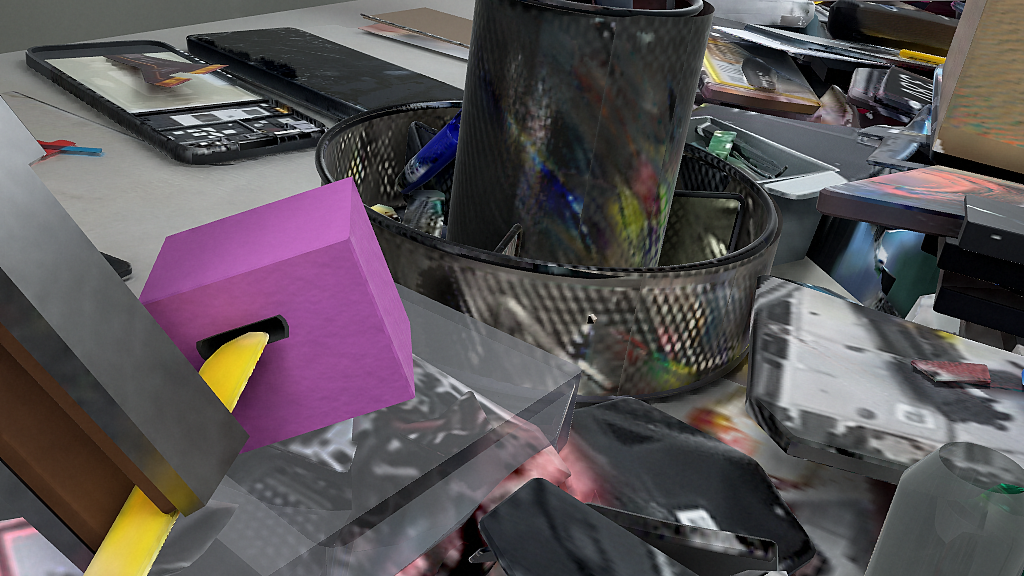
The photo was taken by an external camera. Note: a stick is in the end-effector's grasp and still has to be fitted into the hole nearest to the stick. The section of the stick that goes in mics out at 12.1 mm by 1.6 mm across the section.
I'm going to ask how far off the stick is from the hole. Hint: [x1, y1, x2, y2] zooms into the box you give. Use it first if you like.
[160, 250, 330, 420]
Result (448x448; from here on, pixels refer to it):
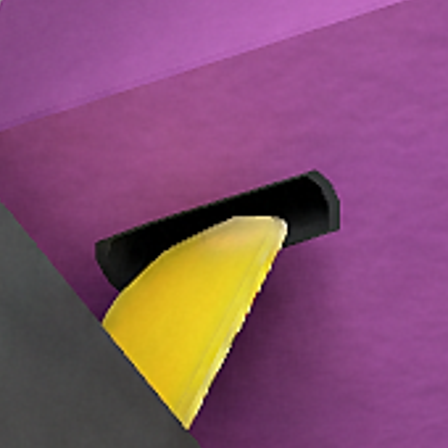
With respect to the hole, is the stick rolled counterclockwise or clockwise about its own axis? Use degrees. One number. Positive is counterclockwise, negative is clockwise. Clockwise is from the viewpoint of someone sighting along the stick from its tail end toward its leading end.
7.9
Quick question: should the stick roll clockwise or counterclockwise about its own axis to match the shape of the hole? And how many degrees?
clockwise, 7.9°
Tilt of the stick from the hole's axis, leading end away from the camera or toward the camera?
toward
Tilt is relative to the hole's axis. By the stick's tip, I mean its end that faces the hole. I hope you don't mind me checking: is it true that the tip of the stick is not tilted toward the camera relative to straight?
No
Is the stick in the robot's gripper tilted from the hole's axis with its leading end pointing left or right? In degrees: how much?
right, 9.7°
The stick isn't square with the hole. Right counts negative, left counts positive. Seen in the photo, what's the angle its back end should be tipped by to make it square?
-9.7°
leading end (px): (225, 226)
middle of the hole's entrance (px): (219, 233)
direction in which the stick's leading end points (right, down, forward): [0.07, -0.50, 0.86]
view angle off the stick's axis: 37.3°
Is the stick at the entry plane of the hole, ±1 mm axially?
yes
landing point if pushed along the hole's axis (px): (225, 227)
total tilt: 11.7°
